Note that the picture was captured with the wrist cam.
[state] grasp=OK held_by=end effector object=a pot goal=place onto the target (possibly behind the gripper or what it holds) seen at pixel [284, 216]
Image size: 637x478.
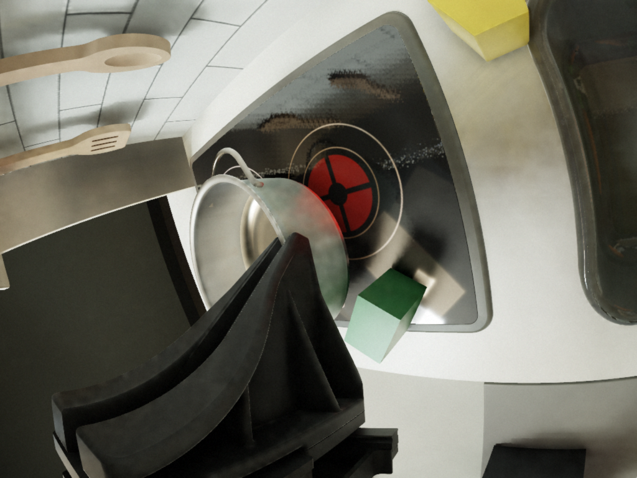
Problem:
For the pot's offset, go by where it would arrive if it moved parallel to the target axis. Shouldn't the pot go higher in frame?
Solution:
Yes

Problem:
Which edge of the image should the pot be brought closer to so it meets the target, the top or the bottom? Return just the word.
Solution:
top

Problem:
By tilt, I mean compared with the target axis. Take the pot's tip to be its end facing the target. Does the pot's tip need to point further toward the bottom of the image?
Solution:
No

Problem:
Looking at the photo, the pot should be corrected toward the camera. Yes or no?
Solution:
No
